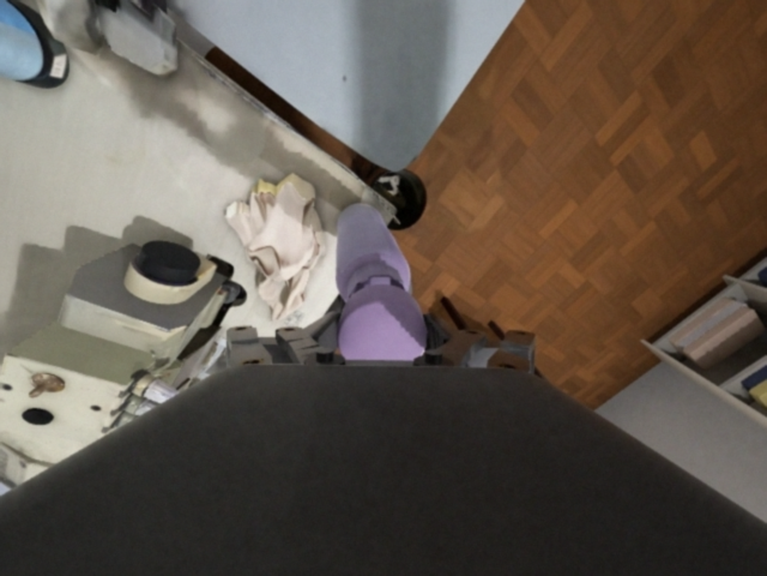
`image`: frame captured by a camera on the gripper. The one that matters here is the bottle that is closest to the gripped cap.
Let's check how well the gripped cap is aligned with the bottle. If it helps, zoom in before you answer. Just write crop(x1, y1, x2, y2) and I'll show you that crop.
crop(310, 250, 460, 400)
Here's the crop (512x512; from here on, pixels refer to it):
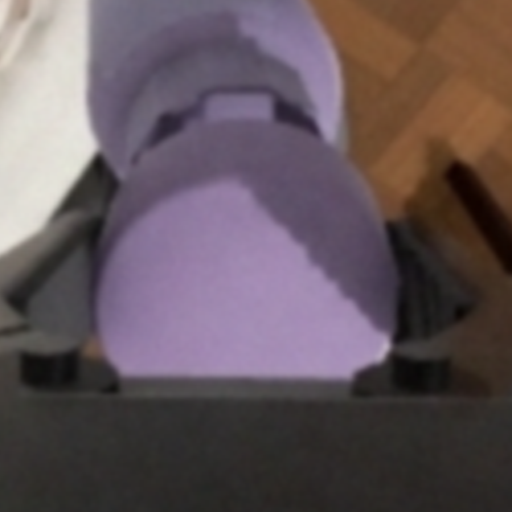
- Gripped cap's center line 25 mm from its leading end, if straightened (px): (263, 324)
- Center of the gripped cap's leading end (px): (244, 243)
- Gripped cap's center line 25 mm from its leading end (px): (244, 312)
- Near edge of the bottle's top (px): (213, 88)
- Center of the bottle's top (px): (236, 182)
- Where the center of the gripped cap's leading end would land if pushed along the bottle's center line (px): (227, 173)

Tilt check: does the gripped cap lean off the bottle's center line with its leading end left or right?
Right

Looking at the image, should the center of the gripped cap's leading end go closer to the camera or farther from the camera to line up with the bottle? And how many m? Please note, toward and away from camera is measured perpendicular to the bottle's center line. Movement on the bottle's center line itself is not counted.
Farther, 0.0028 m

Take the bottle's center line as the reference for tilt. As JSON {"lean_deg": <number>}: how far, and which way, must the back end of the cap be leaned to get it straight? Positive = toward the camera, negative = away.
{"lean_deg": -8}

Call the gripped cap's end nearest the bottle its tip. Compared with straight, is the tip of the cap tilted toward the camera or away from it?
The tip is tilted 8° away from the camera.
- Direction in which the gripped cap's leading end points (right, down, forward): [-0.01, -0.37, 0.93]

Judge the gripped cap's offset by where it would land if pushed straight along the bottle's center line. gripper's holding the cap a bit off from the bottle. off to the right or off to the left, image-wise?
to the left
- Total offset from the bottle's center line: 0.0031 m
